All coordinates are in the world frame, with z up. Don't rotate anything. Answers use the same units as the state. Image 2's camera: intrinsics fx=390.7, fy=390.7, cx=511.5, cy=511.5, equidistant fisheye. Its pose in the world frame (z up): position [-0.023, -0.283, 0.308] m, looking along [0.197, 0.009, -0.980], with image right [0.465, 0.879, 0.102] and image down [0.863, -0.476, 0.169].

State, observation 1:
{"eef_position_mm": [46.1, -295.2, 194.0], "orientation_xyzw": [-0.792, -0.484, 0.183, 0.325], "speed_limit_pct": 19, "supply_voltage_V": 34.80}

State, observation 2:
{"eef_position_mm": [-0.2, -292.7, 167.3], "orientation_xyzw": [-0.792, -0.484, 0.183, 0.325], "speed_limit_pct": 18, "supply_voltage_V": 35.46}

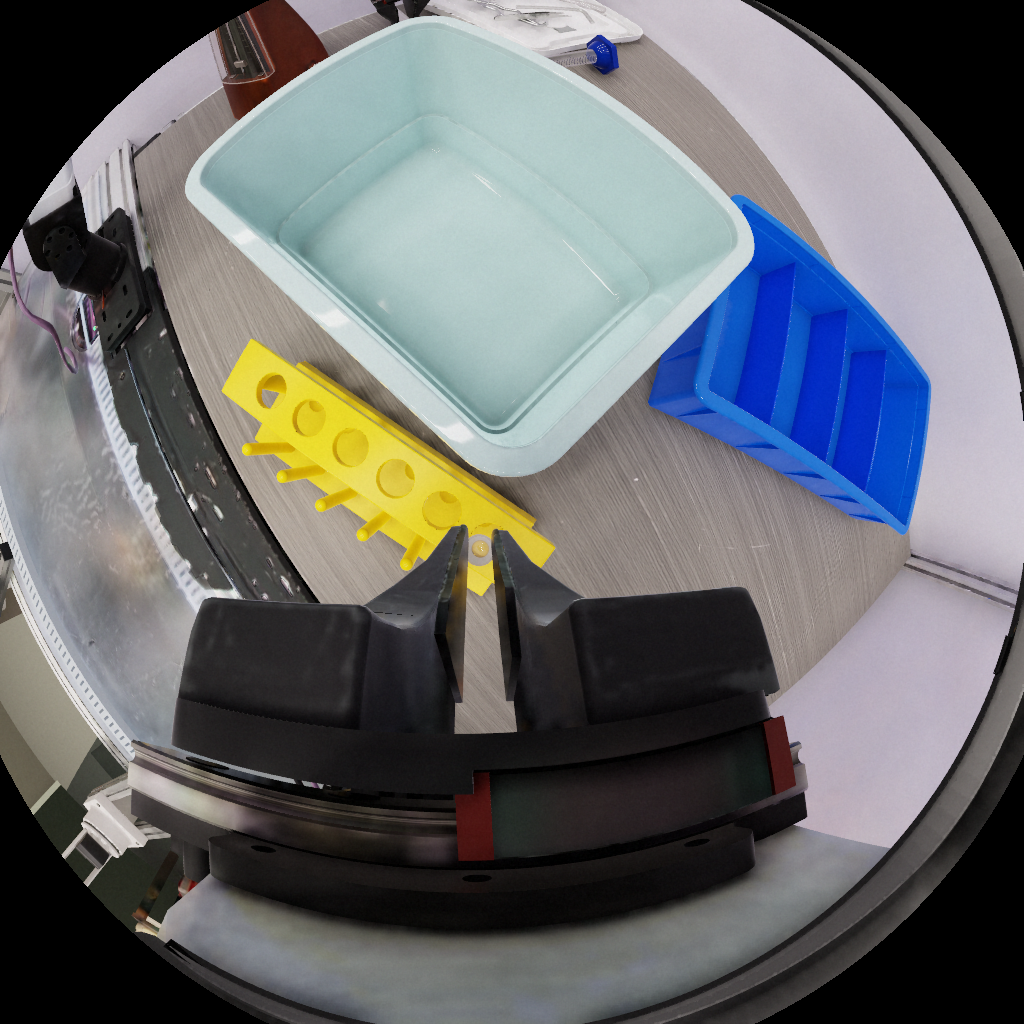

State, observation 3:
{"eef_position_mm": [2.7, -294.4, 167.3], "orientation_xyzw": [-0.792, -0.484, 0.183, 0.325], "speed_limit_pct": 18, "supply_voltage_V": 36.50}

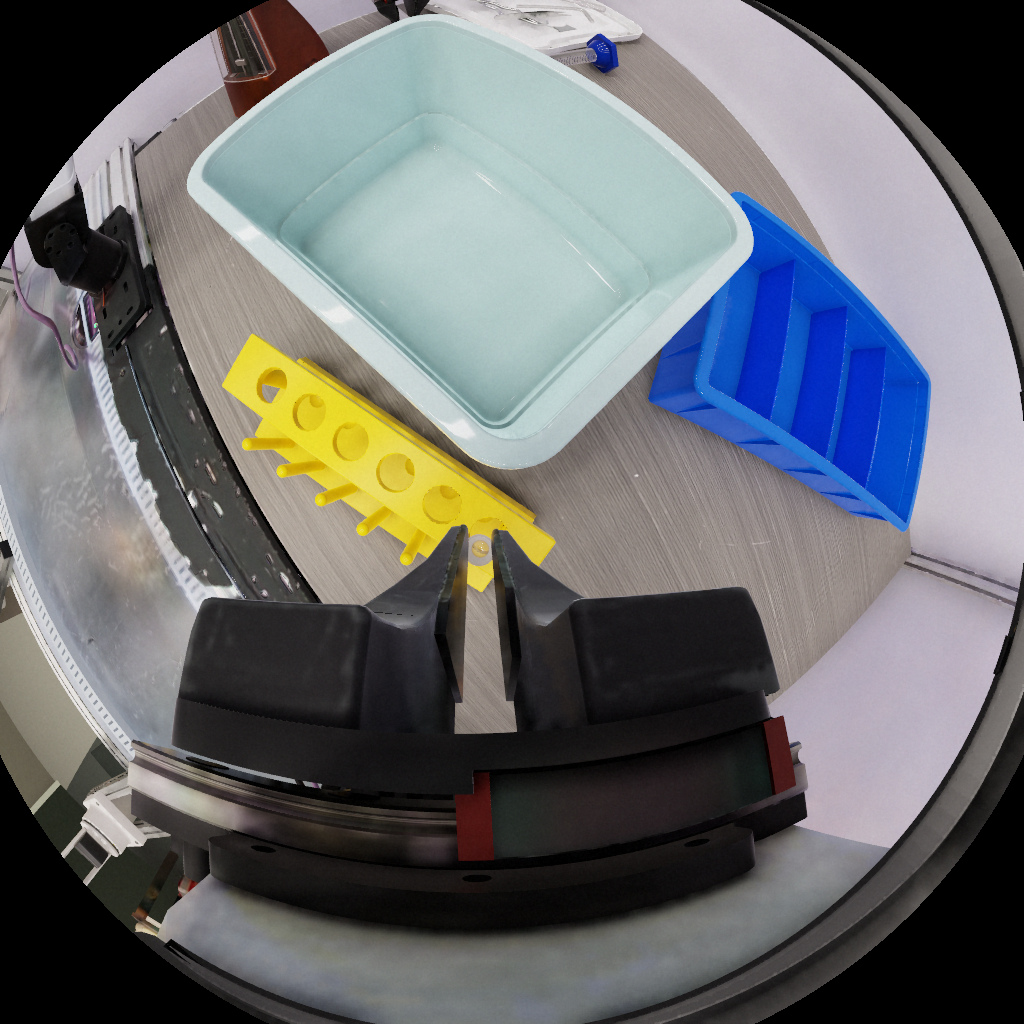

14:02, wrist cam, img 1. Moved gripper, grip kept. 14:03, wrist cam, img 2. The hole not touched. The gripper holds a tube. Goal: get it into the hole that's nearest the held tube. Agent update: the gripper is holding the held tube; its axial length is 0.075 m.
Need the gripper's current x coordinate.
2.7
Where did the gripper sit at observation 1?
[46.1, -295.2, 194.0]
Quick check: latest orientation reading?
[-0.792, -0.484, 0.183, 0.325]
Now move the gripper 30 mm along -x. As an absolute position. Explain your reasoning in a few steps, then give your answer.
Now at [2.7, -294.4, 167.3]
Move by [-30.0, 0.0, 0.0]
x: 2.7 - 30.0 = -27.3
y: -294.4 + 0.0 = -294.4
z: 167.3 + 0.0 = 167.3
Answer: [-27.3, -294.4, 167.3]
